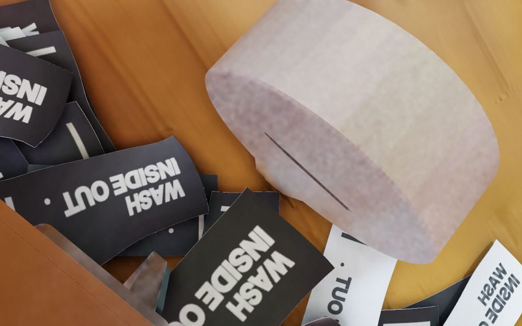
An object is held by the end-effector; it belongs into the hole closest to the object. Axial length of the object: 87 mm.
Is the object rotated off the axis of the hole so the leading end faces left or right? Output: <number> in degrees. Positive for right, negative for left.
1

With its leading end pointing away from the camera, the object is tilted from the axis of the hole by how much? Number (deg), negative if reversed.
-4

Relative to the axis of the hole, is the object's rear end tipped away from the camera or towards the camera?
Away
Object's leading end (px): (292, 225)
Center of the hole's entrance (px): (308, 173)
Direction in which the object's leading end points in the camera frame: [0.66, -0.74, 0.12]
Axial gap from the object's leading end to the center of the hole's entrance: 1.76 cm
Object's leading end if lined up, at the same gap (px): (275, 211)
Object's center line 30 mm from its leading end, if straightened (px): (232, 297)
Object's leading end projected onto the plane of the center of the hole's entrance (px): (325, 186)
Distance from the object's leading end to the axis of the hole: 0.74 cm
